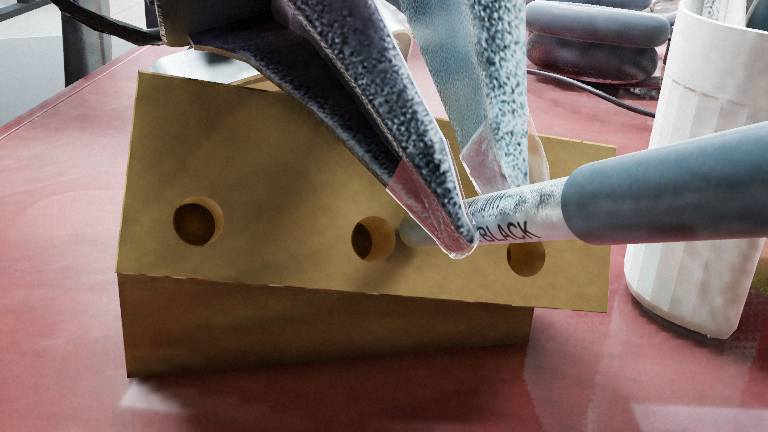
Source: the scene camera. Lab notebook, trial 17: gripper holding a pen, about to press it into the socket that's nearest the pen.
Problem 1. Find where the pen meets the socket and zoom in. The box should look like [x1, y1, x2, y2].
[340, 170, 530, 360]
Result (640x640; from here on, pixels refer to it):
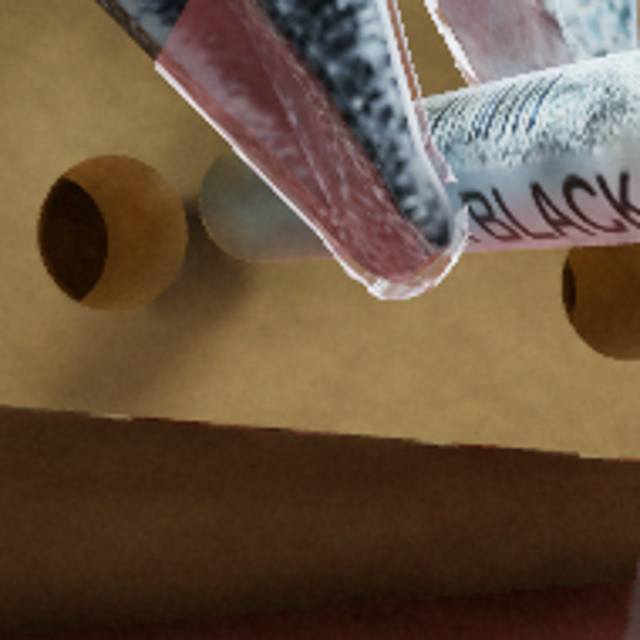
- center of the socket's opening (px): [113, 233]
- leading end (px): [253, 201]
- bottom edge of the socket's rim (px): [124, 311]
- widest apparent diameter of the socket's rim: 157 px
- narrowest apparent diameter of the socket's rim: 149 px
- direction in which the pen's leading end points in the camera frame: [-0.29, 0.06, 0.95]
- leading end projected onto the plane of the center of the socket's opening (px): [243, 203]
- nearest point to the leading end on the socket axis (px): [122, 231]
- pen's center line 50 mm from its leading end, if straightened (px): [588, 152]
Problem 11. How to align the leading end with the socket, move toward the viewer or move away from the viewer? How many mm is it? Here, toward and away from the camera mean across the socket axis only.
toward, 10 mm
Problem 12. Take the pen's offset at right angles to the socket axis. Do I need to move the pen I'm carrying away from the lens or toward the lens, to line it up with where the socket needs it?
I need to move it toward the lens.
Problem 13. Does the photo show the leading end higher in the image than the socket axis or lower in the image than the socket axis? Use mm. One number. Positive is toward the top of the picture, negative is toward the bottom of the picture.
1
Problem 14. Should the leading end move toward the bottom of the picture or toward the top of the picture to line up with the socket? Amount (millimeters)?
down, 1 mm
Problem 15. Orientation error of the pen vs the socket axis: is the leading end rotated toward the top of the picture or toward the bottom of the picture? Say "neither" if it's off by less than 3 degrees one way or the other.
neither
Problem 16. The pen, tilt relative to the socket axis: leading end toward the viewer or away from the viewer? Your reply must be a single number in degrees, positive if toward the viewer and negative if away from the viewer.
-1
